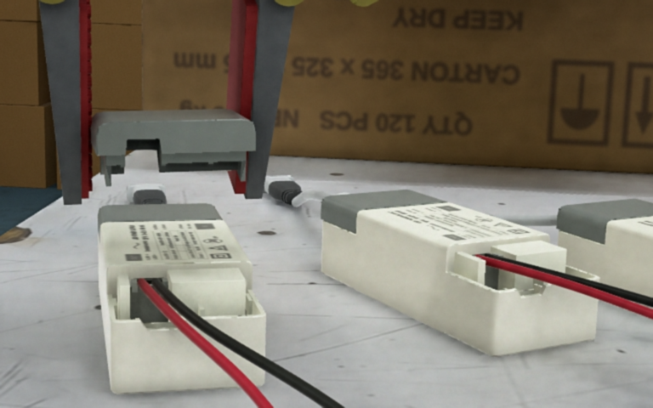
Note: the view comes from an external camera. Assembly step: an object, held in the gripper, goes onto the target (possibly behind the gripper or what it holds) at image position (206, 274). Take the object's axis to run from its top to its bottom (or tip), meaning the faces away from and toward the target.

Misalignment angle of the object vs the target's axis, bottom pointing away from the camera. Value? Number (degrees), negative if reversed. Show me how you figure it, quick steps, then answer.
If it were straight, the object would be seen about 80° from end-on
It's seen about 80° from end-on
Its top leans 80 - 80 = 0°
Answer: 0
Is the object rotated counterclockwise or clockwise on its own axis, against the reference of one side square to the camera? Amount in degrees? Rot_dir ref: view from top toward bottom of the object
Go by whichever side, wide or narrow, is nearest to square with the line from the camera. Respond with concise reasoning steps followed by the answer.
Across its bottom, its midline runs from (103, 181) to (238, 176)
Square to the camera, that would run from (103, 180) to (239, 178)
So it's rolled about 7° counterclockwise
Answer: counterclockwise, 7°
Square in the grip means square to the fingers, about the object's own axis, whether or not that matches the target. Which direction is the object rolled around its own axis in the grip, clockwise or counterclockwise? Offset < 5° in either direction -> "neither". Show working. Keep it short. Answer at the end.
Across its bottom, its midline runs from (103, 181) to (238, 176)
Square in the fingers, that would run from (103, 181) to (238, 176)
So it's rolled about 0°
Answer: neither
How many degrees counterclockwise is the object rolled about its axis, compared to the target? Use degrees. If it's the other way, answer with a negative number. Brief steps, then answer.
Across its bottom, its midline runs from (103, 181) to (238, 176)
Matched to the target, that would run from (103, 181) to (238, 177)
So it's rolled about 1° counterclockwise
Answer: 1
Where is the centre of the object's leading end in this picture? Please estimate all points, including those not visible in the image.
(171, 179)
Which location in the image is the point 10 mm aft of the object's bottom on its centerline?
(170, 141)
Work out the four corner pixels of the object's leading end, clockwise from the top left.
(100, 175), (230, 170), (245, 183), (106, 189)
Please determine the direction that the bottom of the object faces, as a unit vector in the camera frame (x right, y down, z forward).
[-0.01, 0.98, 0.19]
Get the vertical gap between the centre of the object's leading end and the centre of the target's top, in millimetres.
26.3 mm
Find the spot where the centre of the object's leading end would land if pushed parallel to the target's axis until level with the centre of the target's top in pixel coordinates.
(171, 275)
